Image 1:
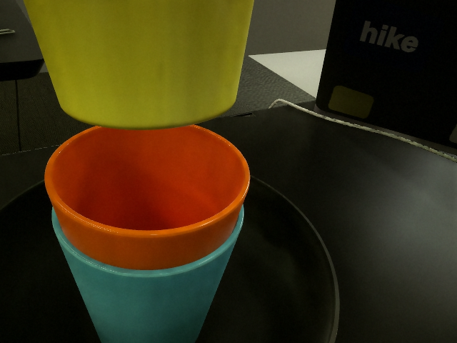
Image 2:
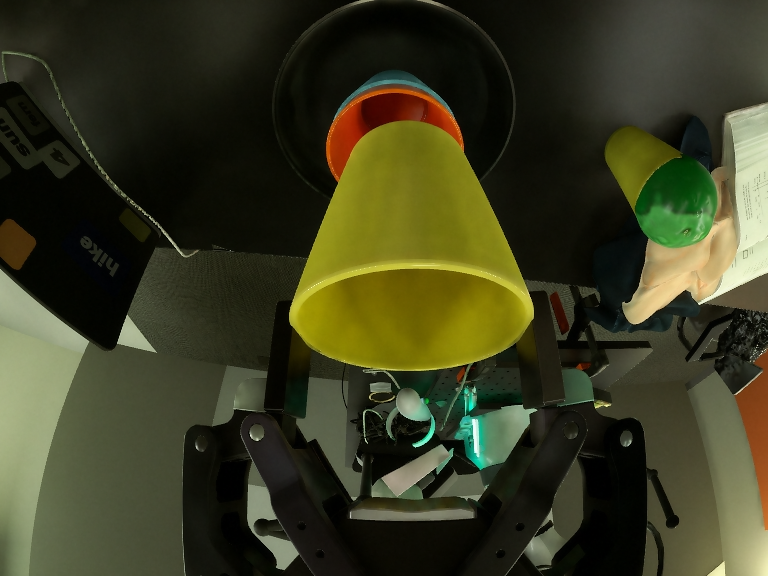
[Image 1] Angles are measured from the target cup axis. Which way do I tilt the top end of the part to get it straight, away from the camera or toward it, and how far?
Toward the camera, 8 degrees
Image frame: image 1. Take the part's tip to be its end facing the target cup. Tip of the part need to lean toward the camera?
No
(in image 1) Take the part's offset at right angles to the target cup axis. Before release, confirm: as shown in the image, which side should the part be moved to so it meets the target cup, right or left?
Right
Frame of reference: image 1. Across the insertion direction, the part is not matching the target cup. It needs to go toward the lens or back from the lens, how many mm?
Back from the lens, 10 mm.
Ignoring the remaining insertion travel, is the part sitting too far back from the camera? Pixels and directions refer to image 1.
No.
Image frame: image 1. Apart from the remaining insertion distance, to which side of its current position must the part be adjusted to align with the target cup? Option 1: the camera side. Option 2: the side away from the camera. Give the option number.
2
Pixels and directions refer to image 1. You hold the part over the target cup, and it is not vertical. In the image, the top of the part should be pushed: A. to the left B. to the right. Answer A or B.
B
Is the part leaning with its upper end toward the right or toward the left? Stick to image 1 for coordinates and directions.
Its upper end is leaning toward the left.
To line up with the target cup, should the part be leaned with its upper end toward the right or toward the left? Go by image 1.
Its upper end should be leaned toward the right.
